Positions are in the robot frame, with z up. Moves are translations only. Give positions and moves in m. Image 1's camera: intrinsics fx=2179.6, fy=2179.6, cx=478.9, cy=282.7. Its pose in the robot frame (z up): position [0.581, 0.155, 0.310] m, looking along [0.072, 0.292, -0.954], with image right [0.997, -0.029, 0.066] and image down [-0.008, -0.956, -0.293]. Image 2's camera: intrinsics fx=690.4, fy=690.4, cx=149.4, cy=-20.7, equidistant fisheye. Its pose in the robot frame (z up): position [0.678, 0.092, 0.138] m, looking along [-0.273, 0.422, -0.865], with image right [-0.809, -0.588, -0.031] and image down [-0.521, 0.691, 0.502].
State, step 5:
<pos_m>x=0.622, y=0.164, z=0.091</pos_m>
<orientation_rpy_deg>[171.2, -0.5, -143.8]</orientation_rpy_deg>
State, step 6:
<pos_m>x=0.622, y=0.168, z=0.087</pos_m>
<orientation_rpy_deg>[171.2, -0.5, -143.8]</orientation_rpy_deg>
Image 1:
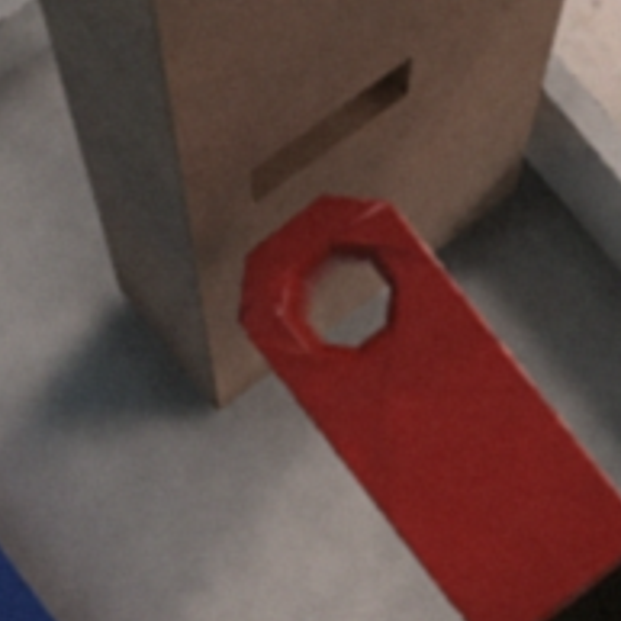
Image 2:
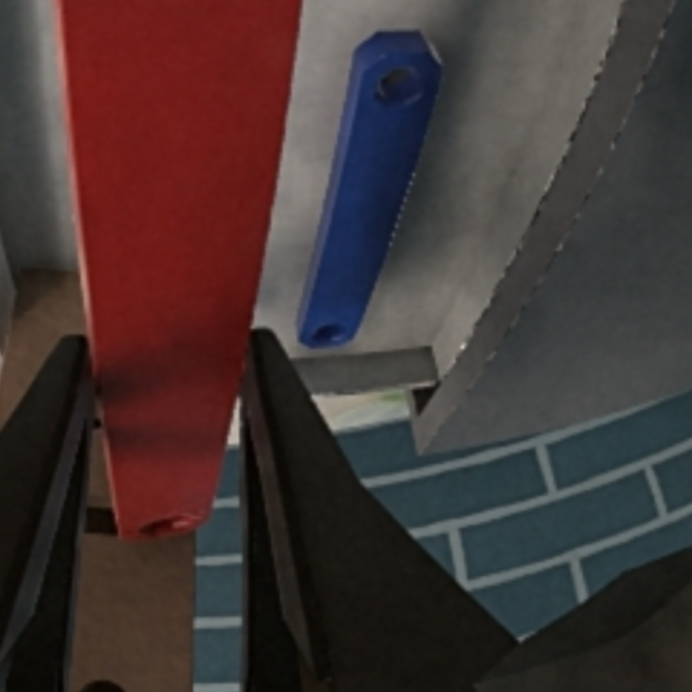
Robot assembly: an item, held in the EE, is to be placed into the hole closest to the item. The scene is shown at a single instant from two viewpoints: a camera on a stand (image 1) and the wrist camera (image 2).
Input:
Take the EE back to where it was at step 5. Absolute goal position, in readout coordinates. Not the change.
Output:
x=0.622, y=0.164, z=0.091
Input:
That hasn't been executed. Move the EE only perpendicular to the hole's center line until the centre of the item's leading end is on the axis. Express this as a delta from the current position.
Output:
x=0.009, y=0.007, z=-0.003
